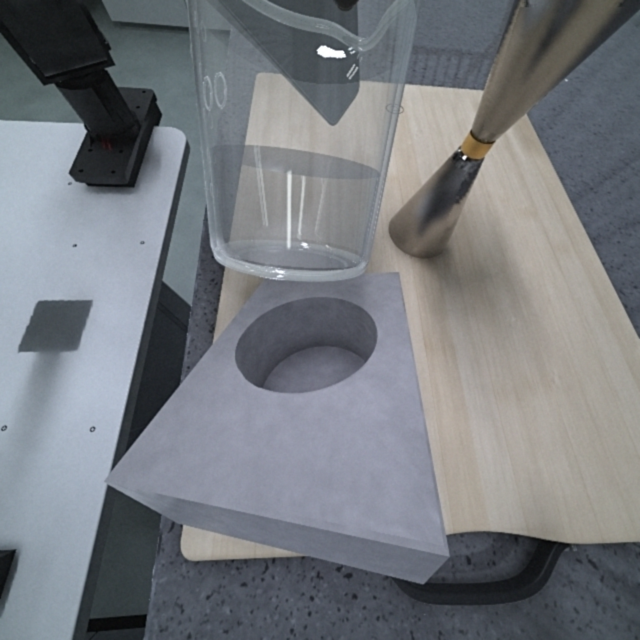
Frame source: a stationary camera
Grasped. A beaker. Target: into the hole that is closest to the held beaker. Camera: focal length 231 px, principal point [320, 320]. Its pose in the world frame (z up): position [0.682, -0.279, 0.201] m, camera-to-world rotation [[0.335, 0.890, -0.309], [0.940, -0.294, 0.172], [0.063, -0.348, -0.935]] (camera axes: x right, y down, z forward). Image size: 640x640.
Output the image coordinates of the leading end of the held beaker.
[293, 262]
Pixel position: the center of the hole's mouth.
[305, 333]
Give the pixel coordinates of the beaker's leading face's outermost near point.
[302, 285]
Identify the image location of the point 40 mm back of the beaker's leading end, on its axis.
[303, 73]
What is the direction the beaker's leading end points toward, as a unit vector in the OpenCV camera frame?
[-0.11, 0.89, 0.44]
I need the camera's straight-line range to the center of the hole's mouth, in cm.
7.8 cm
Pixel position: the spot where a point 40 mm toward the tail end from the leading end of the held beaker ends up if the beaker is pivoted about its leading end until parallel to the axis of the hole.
[248, 60]
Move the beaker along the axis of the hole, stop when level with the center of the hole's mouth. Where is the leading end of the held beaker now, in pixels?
[307, 327]
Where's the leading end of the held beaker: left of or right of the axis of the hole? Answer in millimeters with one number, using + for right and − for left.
1.3
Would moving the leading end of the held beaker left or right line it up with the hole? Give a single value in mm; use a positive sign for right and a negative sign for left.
-1.3
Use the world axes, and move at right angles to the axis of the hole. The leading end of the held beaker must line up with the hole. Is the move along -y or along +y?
-y
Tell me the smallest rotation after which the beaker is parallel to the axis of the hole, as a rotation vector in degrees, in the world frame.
[14, 5, 10]
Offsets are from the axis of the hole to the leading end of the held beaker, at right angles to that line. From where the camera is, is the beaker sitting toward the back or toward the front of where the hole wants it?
back
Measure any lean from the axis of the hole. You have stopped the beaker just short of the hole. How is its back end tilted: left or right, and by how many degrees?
Right, 16°
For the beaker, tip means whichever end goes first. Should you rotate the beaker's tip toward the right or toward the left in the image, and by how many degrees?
Toward the right, 16°
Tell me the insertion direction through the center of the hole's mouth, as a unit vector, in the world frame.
[0.58, 0.00, -0.82]
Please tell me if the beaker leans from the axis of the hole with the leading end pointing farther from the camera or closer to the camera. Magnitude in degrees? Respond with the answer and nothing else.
Closer, 7 deg
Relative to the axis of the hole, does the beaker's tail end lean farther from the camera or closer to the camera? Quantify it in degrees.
Farther, 7 deg
